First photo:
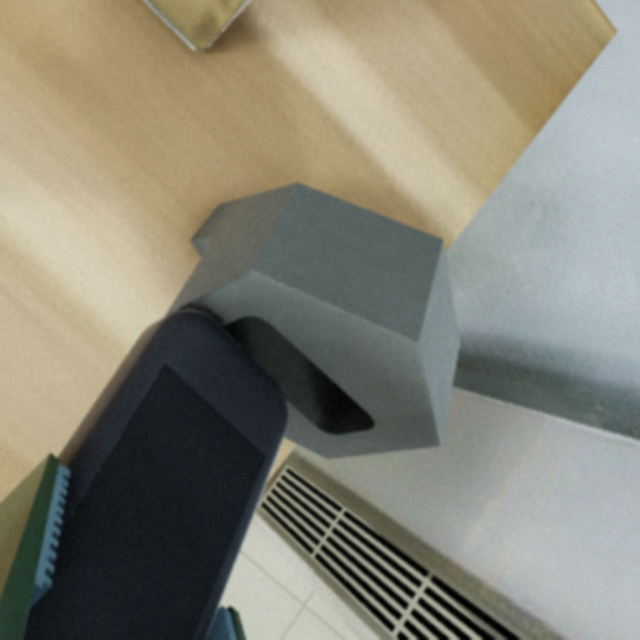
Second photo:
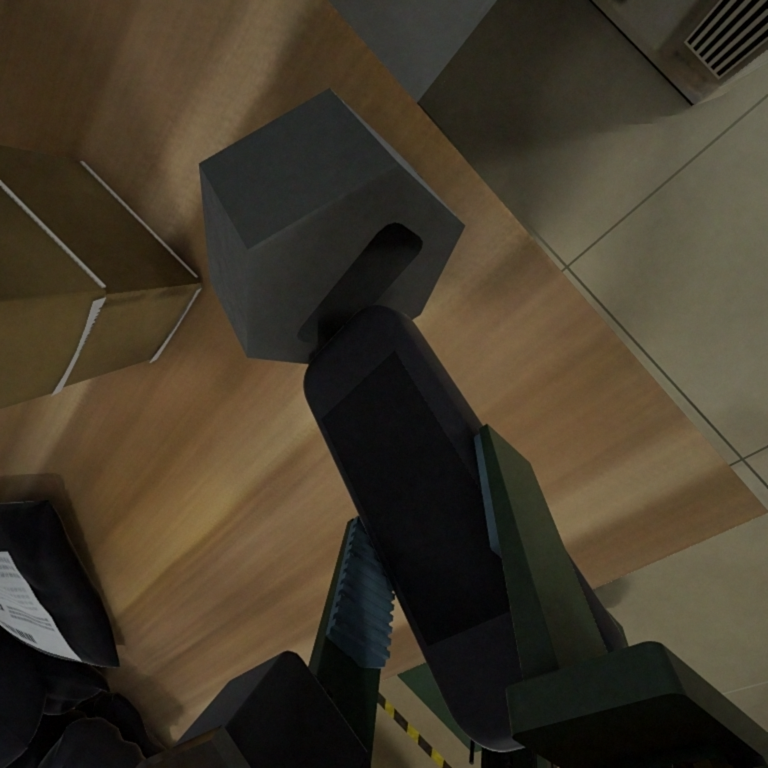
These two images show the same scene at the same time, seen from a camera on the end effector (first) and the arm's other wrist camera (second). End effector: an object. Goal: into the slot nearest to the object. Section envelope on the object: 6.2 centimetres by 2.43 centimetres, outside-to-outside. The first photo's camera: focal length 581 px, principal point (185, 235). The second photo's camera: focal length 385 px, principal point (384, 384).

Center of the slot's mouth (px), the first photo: (294, 378)
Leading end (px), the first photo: (228, 352)
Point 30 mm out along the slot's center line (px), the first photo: (266, 448)
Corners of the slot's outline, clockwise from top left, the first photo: (209, 331), (256, 311), (383, 427), (327, 436)
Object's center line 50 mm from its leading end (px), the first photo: (168, 467)
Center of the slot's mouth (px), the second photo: (358, 291)
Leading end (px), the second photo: (345, 338)
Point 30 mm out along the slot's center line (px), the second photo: (393, 343)
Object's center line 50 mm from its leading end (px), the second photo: (393, 426)
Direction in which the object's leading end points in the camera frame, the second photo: [-0.45, -0.79, 0.40]
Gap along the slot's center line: 3.6 mm
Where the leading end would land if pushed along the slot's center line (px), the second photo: (341, 333)
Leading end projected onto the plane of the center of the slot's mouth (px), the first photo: (232, 345)
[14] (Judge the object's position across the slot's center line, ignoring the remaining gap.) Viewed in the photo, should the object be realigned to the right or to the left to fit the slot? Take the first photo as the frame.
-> Right
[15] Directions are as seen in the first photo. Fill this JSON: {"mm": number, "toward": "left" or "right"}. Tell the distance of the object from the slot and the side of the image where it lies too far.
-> {"mm": 26.1, "toward": "left"}
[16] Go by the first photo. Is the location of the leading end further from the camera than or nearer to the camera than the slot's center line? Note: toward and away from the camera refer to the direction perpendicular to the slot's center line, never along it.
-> Nearer
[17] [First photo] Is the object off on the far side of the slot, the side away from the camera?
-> No
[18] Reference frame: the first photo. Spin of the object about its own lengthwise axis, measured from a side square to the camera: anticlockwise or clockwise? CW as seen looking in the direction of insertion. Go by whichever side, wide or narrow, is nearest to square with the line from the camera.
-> Clockwise
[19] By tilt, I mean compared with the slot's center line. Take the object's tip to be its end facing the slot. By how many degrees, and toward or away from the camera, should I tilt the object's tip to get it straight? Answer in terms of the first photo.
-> 3 degrees, toward the camera.
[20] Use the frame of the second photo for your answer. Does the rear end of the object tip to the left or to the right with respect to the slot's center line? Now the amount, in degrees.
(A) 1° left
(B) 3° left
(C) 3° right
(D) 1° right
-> B
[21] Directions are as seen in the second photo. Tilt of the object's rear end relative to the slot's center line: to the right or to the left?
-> Left
